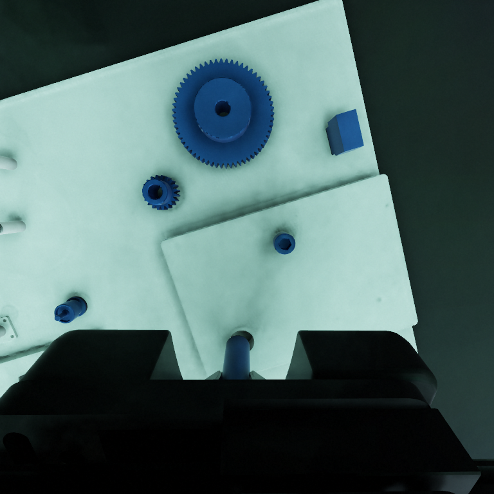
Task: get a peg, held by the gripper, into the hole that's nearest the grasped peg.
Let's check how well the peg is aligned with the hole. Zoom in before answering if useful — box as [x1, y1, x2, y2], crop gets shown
[200, 300, 300, 400]
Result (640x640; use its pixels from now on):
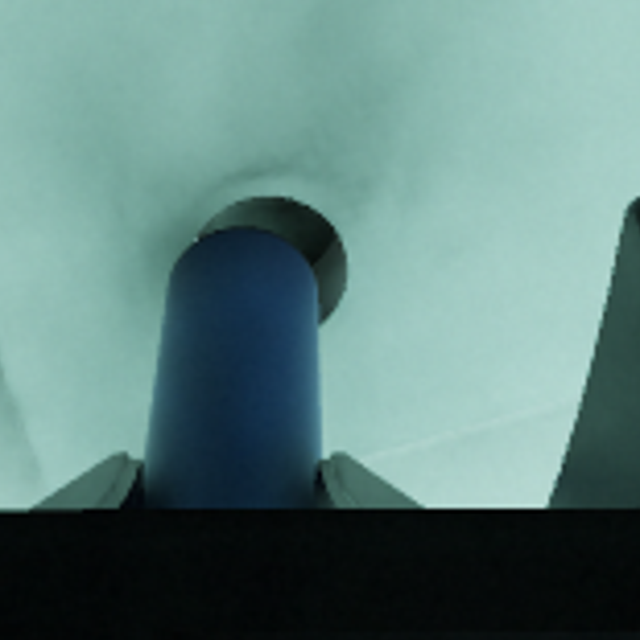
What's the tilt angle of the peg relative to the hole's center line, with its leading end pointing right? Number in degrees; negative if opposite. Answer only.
1
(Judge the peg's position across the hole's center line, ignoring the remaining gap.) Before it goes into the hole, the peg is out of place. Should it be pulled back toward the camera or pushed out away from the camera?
Pulled back
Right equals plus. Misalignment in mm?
-2.7 mm
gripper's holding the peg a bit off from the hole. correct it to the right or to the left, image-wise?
to the right
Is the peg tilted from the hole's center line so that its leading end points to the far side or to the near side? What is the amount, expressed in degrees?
0 degrees
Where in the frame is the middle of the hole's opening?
(267, 271)
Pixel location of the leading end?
(242, 294)
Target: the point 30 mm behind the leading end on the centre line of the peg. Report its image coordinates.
(233, 464)
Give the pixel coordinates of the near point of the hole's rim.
(267, 196)
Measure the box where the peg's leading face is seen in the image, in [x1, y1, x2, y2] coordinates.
[166, 224, 317, 364]
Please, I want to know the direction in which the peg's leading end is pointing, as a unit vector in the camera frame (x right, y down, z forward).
[-0.01, -0.15, 0.99]
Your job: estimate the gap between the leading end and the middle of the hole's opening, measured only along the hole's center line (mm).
1.5 mm
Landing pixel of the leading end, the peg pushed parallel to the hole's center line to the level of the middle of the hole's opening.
(242, 287)
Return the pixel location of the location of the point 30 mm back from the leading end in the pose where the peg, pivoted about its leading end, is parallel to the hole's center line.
(241, 465)
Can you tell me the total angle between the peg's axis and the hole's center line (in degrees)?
1 degree
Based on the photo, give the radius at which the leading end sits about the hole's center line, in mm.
3.3 mm
